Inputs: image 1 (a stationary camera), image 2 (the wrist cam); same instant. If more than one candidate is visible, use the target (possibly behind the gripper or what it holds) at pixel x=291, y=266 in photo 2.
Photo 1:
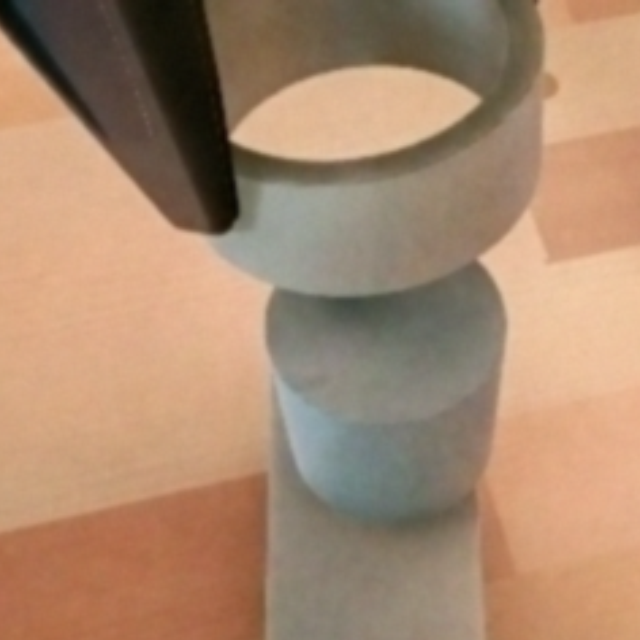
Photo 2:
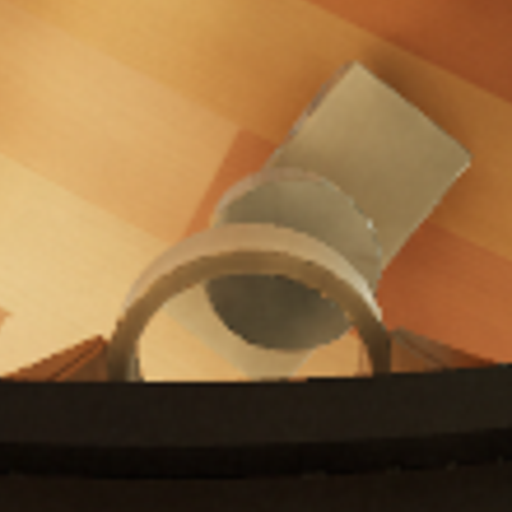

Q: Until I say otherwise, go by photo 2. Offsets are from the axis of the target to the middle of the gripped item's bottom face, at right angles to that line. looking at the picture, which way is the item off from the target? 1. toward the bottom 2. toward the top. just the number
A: 1
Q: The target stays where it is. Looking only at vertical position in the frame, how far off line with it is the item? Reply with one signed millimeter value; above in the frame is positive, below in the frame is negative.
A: -11.0 mm
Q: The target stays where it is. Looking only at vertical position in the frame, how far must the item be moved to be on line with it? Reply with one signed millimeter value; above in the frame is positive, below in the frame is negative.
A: +11.0 mm
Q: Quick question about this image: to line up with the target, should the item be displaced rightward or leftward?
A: It should be displaced rightward.
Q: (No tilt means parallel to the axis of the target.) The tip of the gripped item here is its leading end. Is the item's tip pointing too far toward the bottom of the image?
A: No
